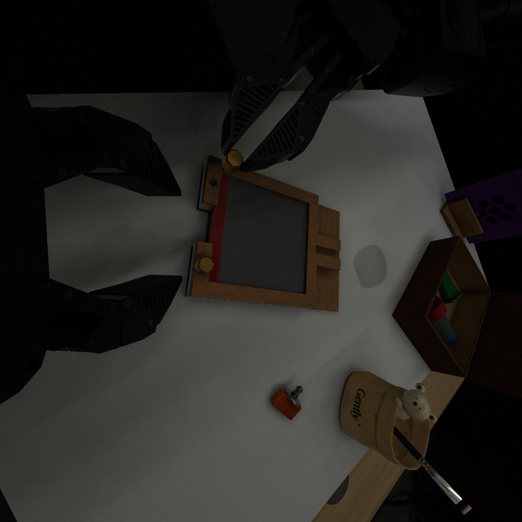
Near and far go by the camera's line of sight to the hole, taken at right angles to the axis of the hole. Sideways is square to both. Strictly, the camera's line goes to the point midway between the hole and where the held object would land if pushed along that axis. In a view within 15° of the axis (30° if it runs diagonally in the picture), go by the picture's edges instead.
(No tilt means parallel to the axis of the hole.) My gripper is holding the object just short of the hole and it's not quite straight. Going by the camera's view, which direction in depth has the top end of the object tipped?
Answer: Toward the camera
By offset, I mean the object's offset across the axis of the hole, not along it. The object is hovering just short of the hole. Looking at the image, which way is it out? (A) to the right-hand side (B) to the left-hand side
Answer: A
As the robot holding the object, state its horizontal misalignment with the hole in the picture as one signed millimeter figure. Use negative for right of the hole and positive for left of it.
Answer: -2 mm
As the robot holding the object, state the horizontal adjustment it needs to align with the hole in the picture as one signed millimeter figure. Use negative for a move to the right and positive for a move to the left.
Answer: +2 mm
